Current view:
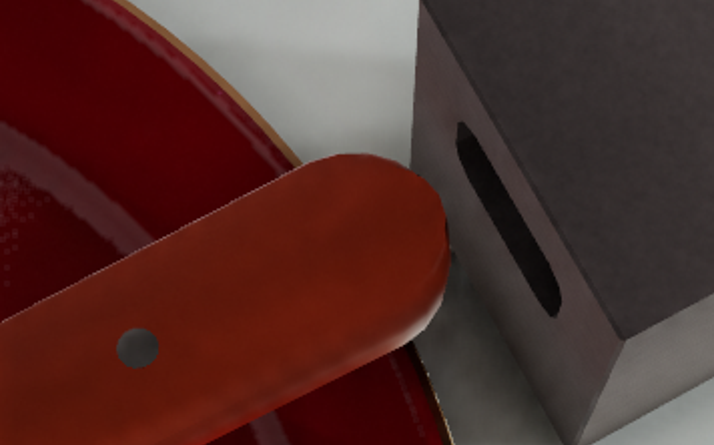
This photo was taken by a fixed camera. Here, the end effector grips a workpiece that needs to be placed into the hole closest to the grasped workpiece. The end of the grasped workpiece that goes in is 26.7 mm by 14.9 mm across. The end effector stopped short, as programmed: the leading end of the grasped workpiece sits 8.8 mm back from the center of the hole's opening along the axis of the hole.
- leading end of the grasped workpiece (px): (437, 212)
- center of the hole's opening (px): (507, 220)
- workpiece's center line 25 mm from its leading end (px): (269, 297)
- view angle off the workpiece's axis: 79 degrees
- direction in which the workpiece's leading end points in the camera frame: [0.85, -0.44, 0.30]
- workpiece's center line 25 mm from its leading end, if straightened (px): (268, 296)
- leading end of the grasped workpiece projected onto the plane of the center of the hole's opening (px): (493, 184)

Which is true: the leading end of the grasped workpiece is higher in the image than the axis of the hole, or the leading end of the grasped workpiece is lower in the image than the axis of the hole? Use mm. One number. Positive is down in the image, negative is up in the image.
-5

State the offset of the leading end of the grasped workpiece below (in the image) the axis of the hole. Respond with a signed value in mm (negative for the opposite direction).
-5

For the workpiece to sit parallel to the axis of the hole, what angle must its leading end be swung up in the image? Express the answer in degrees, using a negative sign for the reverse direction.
-1

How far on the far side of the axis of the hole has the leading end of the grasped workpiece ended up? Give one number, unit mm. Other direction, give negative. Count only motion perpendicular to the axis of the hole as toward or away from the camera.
-3
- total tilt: 1 degree
